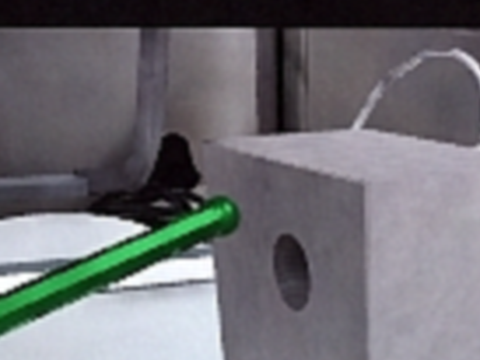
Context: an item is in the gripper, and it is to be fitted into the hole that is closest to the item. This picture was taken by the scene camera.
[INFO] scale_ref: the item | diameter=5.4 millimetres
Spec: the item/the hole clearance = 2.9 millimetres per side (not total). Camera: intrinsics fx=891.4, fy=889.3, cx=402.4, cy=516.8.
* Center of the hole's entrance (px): [291, 272]
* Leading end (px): [235, 210]
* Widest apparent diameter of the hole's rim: 79 px
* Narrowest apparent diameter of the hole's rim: 34 px
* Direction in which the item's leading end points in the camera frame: [0.62, -0.53, 0.58]
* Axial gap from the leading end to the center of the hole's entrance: 0.0062 m
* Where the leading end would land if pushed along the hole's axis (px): [274, 205]
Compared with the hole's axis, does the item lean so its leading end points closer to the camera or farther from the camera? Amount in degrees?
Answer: 13 degrees farther
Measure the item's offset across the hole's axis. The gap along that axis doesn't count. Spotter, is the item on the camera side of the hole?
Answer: No
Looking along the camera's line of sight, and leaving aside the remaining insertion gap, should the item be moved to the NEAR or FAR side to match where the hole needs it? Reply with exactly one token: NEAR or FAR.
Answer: NEAR
